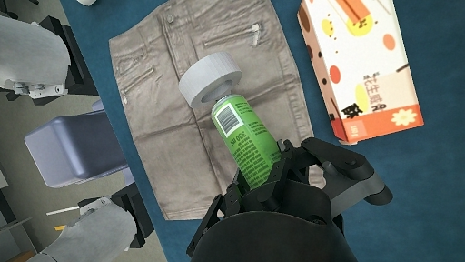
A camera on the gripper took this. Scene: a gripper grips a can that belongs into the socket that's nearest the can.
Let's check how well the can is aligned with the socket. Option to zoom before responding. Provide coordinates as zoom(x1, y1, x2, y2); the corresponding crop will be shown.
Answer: zoom(180, 70, 320, 210)
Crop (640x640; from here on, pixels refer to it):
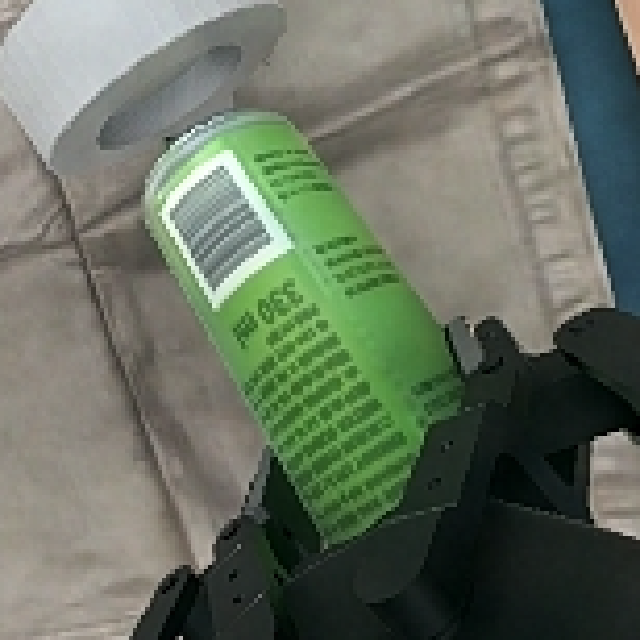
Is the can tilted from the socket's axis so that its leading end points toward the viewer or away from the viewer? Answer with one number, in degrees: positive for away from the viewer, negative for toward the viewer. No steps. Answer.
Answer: 23.5
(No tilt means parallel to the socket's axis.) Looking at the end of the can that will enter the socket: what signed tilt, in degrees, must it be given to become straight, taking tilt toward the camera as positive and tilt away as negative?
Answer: 23.5°
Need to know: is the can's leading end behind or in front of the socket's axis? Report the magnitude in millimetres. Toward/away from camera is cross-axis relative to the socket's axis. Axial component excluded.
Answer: Unclear from this view: somewhere between 19 mm in front and 2 mm behind. I'd look again from closer, or from another side.
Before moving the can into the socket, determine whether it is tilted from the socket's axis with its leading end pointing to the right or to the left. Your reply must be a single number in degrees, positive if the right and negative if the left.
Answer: 0.2
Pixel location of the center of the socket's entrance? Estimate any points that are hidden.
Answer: [170, 99]
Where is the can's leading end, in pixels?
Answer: [211, 161]
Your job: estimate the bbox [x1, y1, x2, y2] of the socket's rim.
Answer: [97, 44, 242, 148]
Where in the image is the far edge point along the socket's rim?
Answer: [182, 117]
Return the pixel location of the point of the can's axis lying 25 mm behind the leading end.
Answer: [248, 219]
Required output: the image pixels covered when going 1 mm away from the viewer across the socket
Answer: 0.8
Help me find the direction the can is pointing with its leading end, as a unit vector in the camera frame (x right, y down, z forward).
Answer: [-0.48, -0.79, 0.38]
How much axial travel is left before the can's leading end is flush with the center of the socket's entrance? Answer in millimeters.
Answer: 26 mm
